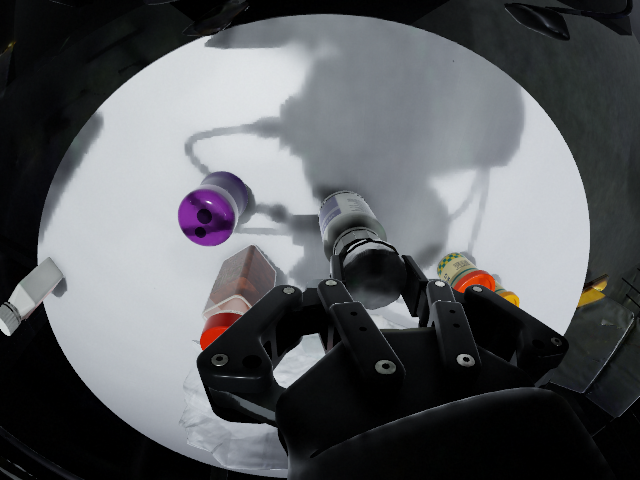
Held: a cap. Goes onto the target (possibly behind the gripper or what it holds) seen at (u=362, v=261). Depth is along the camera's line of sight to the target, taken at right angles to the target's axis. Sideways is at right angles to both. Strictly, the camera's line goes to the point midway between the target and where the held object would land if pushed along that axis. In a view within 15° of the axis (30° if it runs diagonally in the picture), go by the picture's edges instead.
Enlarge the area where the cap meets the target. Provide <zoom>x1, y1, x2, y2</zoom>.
<zoom>310, 220, 410, 320</zoom>
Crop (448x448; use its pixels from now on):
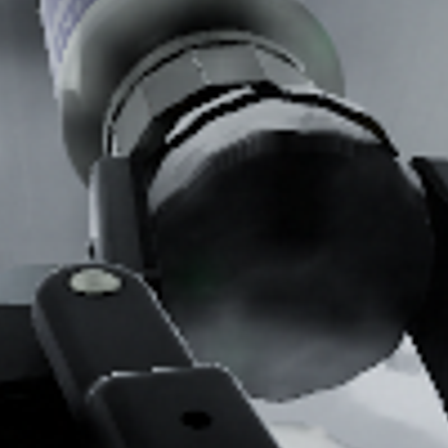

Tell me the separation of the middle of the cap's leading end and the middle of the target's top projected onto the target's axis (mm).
13 mm

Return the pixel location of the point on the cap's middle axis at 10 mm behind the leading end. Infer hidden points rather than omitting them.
x=285, y=255

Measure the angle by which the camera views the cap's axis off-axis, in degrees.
25.5°

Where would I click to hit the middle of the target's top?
x=234, y=184

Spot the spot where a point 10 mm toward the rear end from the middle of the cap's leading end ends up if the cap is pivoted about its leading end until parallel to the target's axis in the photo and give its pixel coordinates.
x=289, y=266

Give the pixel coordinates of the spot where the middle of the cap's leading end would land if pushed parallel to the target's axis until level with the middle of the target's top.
x=251, y=175

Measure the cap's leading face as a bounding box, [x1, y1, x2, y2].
[126, 85, 413, 353]

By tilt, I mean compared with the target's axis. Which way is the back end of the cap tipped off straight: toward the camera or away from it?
The back end is tipped toward the camera.

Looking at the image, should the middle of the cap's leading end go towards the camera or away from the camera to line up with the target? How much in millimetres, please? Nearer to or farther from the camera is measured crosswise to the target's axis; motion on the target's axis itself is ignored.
0 mm

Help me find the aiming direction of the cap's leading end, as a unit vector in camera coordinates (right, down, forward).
[0.00, -0.29, 0.96]

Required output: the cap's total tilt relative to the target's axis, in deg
10.6°
